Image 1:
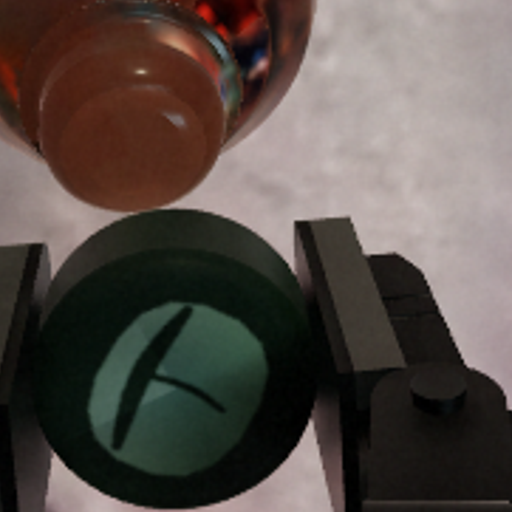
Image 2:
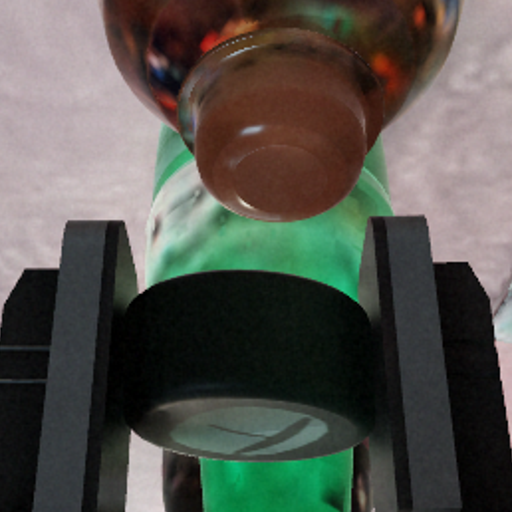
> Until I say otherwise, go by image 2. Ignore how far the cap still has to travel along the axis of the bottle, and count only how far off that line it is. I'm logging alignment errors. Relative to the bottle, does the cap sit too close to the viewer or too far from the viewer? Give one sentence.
It sits too close to the viewer.
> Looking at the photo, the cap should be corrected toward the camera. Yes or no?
No
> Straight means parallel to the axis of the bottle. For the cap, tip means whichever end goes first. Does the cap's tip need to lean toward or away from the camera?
It needs to lean away from the camera.
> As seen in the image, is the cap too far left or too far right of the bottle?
Too far left
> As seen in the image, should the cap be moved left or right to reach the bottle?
Right
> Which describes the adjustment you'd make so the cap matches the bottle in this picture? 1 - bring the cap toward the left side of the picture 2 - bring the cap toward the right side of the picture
2
